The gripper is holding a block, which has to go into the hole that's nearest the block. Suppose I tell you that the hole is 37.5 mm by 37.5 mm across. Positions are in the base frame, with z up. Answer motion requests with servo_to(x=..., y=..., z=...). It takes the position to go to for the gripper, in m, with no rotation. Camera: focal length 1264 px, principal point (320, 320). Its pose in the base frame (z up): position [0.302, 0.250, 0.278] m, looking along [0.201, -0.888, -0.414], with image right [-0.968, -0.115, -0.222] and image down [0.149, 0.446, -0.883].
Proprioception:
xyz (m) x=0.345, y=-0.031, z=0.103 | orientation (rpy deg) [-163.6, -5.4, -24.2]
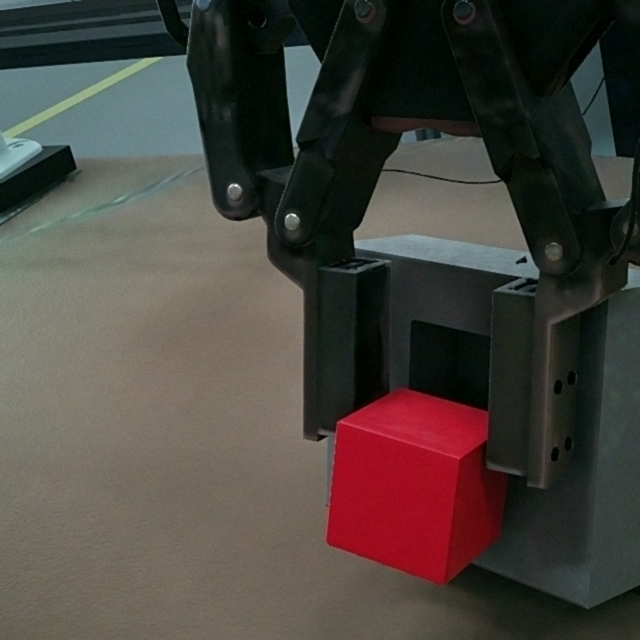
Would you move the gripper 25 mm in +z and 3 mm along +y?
servo_to(x=0.345, y=-0.028, z=0.128)
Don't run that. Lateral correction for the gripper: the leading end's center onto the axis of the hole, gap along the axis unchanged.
servo_to(x=0.347, y=-0.039, z=0.117)
